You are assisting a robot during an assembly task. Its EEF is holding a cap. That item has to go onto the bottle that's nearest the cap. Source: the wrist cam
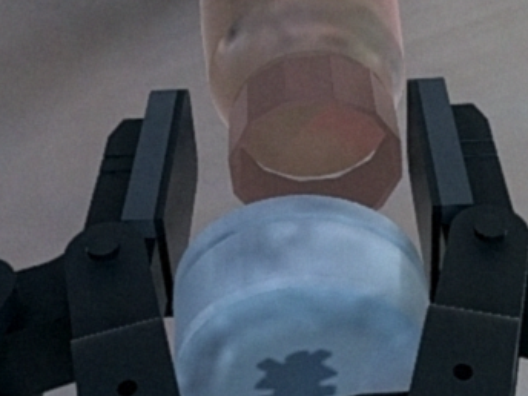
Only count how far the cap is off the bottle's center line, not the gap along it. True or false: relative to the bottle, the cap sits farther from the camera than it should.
False
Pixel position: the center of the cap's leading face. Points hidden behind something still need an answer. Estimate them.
[300, 287]
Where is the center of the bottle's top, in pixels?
[316, 168]
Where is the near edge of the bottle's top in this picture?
[313, 97]
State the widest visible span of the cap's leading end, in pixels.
251 px
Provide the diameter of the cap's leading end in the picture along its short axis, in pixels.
176 px
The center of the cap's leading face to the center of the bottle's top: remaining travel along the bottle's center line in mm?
37 mm
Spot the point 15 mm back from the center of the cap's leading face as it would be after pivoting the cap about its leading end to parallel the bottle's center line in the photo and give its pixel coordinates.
[303, 364]
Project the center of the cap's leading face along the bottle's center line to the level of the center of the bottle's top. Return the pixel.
[295, 140]
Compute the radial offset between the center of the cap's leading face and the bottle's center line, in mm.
8 mm
